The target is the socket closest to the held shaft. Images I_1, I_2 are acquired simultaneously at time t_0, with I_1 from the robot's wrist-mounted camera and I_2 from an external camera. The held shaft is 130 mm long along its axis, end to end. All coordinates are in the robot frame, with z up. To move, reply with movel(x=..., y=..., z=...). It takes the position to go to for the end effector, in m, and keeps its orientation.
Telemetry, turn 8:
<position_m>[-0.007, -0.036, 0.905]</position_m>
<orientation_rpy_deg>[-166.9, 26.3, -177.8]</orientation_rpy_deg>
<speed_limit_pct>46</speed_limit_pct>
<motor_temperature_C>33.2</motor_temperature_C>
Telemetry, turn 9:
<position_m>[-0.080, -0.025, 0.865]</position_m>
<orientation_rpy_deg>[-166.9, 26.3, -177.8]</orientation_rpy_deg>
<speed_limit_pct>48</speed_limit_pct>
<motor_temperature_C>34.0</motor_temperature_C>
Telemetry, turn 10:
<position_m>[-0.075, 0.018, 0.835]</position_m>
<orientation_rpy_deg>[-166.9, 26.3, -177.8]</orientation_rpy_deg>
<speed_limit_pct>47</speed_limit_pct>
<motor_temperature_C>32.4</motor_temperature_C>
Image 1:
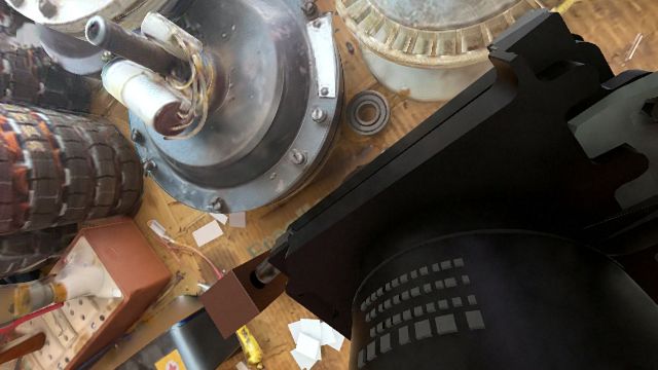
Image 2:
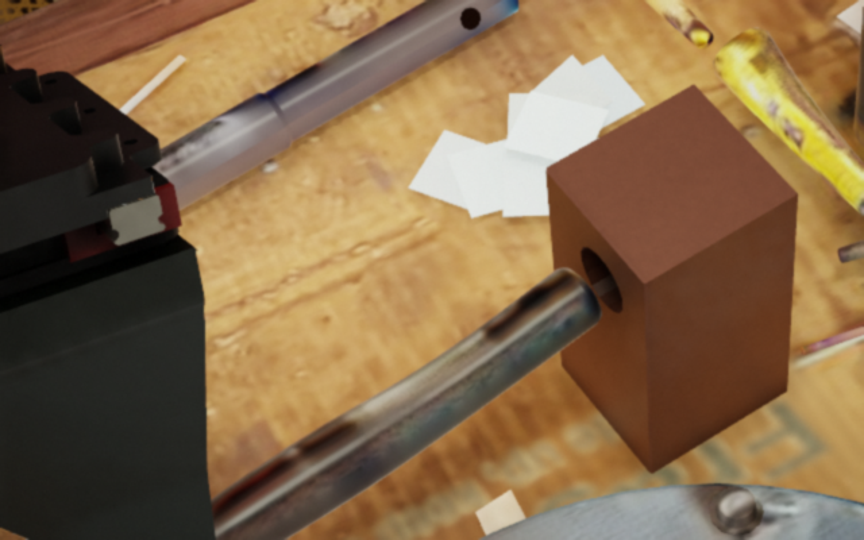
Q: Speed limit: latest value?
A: 47%
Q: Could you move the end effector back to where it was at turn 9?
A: movel(x=-0.080, y=-0.025, z=0.865)
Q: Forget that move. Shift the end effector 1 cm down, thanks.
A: movel(x=-0.075, y=0.018, z=0.825)
